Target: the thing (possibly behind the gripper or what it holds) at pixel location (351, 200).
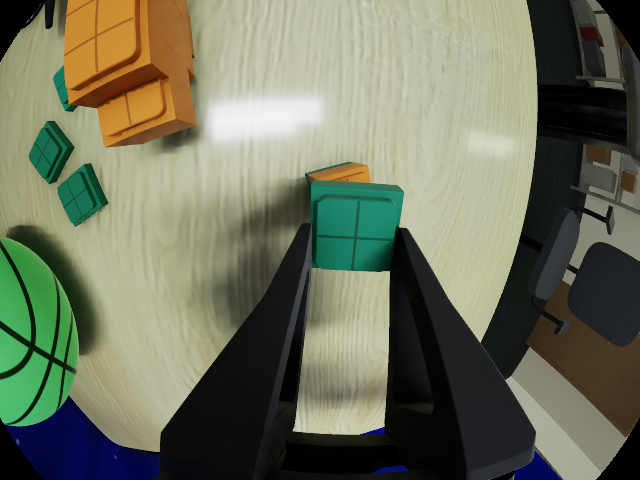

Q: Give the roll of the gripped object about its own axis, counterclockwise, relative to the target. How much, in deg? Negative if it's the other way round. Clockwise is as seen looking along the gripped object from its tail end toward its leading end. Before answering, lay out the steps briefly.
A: Across its leading end, its midline runs from [312, 220] to [393, 224]
Matched to the target, that would run from [313, 229] to [393, 214]
So it's rolled about 15° clockwise
Answer: -15
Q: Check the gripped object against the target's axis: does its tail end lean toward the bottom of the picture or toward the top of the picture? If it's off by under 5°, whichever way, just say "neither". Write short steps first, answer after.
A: Leading end at [353, 222]
10 mm back along its center line: [354, 232]
If it were straight, that would be at [364, 230]
The difference has a component of 1.7 px toward the bottom of the picture
At about 2.69 px/mm, that's 1.7 / 2.69 = 0.6 mm
Its tail end leans asin(0.6 / 10) = 3° that way, so its leading end points toward the top of the picture
Answer: neither
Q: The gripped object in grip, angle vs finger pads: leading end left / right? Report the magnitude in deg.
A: 0°
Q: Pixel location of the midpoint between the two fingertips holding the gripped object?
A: [354, 233]
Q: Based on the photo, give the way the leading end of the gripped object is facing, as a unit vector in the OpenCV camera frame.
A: [0.06, -0.44, 0.90]
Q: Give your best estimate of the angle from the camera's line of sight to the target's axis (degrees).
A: 26°
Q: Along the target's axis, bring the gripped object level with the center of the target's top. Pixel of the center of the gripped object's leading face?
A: [323, 199]
